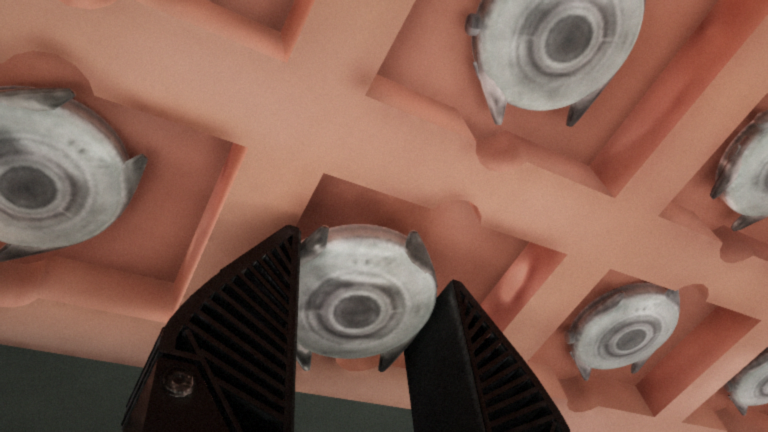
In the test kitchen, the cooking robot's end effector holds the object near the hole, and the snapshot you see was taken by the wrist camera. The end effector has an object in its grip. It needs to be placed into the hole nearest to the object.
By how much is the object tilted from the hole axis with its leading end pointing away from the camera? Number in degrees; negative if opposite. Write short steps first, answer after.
If it were straight, the object would be seen about 46° from end-on
It's seen about 43° from end-on
Its back end leans 46 - 43 = 3° closer to the camera, so its leading end points farther from the camera
=> 3
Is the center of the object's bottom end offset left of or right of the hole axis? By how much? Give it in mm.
left, 13.1 mm
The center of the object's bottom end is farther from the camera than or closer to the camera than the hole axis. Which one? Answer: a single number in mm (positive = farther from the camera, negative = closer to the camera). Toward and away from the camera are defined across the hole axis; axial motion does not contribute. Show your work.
Leading end at (353, 283), hole at (405, 293)
Gap along the axis ≈ 7.7 mm
Pushed straight in, it lands at (348, 263)
Its miss has a component of 44.4 px closer to the camera
Scale that way ≈ 2.48 px/mm
Offset = 44.4 / 2.48 = 17.9 mm
=> -17.9
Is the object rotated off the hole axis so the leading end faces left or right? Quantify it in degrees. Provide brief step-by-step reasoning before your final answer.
Leading end at (353, 283)
10 mm back along its center line: (356, 311)
If it were straight, that would be at (360, 312)
The difference has a component of 3.3 px left
At about 4.03 px/mm, that's 3.3 / 4.03 = 0.8 mm
Its back end leans asin(0.8 / 10) = 5° that way, so its leading end points right
=> right, 5°
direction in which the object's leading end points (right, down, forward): [-0.11, -0.59, 0.80]
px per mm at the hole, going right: 3.4
